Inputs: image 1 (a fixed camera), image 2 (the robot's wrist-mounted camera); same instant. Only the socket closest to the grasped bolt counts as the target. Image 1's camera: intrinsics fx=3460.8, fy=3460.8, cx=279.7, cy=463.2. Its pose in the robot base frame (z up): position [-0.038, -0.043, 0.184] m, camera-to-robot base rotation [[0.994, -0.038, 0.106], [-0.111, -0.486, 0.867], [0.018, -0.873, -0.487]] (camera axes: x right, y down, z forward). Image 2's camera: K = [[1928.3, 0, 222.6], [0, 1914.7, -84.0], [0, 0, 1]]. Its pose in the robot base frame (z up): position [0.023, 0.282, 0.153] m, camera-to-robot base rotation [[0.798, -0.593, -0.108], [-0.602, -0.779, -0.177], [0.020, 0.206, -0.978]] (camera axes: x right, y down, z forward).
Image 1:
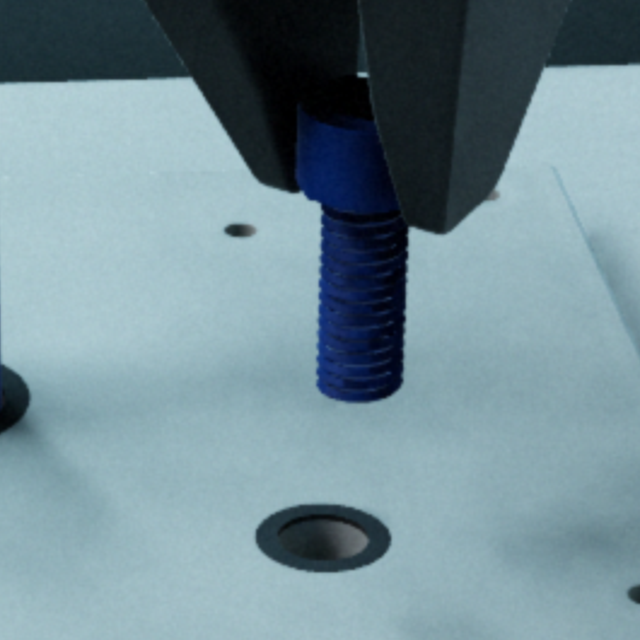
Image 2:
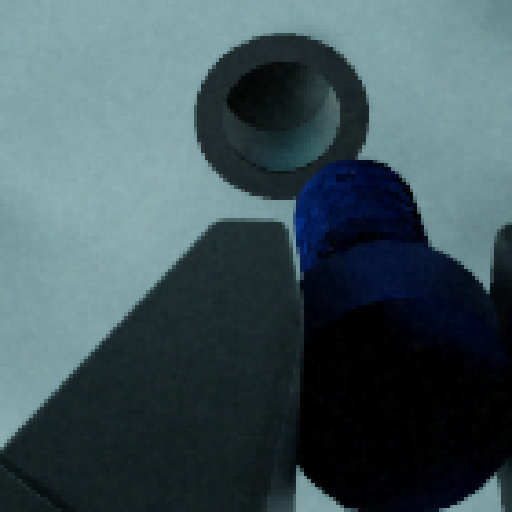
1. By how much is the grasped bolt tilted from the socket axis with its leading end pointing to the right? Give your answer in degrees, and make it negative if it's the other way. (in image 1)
0
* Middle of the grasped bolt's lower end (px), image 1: (359, 383)
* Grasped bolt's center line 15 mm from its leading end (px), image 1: (364, 237)
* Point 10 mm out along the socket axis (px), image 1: (325, 446)
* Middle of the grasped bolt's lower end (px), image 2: (354, 212)
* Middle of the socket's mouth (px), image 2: (282, 117)
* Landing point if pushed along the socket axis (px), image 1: (353, 551)
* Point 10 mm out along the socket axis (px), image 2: (289, 161)

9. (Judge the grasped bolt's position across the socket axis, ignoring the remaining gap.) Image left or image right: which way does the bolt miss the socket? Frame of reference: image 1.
Image right

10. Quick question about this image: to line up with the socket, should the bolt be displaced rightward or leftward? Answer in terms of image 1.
It should be displaced leftward.
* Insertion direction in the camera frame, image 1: [-0.02, 0.87, 0.49]
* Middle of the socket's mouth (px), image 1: (323, 537)

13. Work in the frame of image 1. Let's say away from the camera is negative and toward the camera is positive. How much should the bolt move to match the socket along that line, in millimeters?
-2 mm

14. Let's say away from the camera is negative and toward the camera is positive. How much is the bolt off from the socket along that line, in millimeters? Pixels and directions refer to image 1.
+2 mm
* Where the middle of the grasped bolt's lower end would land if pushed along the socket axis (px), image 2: (332, 126)
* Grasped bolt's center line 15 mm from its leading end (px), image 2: (376, 305)

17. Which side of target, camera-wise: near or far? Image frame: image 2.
Far.

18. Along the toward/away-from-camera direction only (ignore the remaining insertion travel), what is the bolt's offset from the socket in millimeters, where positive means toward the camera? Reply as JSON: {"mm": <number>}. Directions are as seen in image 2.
{"mm": -1}
